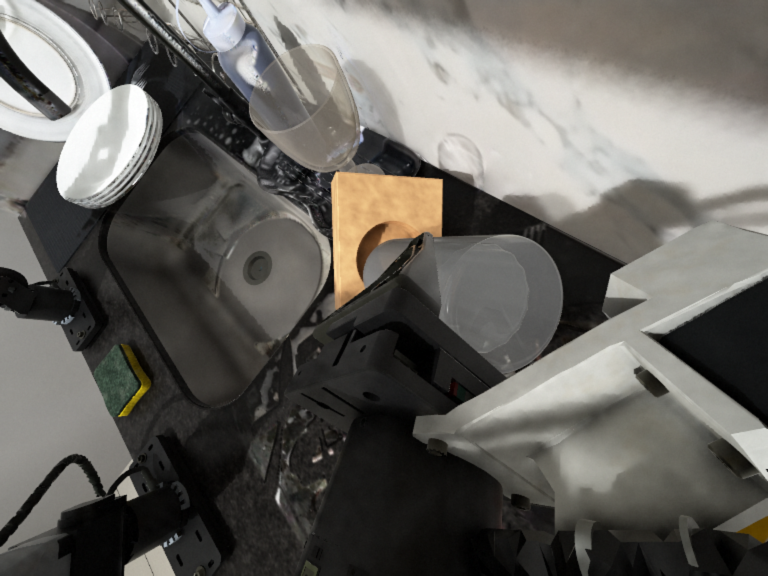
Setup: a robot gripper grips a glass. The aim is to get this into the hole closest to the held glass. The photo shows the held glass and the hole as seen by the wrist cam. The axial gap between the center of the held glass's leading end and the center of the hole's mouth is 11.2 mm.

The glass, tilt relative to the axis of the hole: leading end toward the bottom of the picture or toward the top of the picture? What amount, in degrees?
Up, 1 degree
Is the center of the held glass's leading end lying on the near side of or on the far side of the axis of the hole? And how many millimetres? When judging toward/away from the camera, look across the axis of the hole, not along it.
Far side, 2.5 mm
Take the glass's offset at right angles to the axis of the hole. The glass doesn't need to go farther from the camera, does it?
No, it doesn't.
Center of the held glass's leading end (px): [398, 275]
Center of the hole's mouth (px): [394, 260]
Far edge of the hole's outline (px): [428, 265]
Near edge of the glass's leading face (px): [363, 270]
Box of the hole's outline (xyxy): [356, 220, 429, 298]
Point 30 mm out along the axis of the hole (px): [405, 260]
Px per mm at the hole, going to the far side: 1.0
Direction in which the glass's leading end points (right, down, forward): [-0.28, -0.14, 0.95]
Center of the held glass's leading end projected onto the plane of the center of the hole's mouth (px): [394, 274]
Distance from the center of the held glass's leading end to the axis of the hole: 13.6 mm
